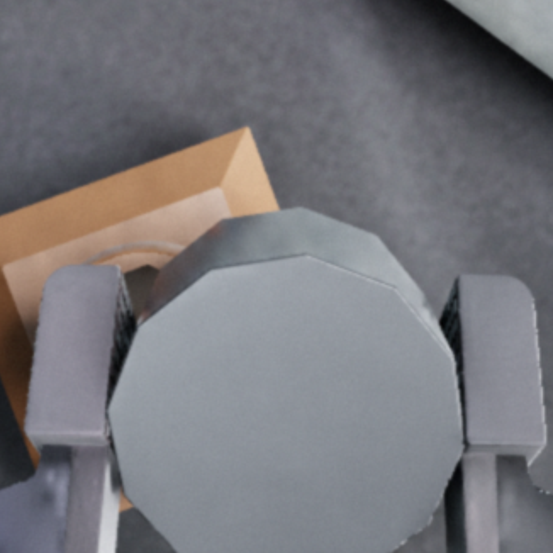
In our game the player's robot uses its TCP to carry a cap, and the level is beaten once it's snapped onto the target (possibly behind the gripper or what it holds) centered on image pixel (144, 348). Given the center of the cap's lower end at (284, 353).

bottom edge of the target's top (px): (144, 450)
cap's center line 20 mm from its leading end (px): (285, 420)
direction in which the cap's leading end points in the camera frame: [0.00, -0.24, 0.97]
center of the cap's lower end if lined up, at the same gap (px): (141, 354)
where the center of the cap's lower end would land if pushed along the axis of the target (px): (280, 347)
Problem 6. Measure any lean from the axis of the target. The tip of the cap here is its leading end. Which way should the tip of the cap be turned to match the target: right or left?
Left
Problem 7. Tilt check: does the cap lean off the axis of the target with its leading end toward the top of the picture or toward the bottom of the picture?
up
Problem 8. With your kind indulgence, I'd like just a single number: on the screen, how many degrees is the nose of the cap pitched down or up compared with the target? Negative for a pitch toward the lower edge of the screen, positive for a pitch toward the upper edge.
+12.8°
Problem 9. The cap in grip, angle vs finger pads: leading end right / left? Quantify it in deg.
left, 0.1°
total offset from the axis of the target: 16.6 mm
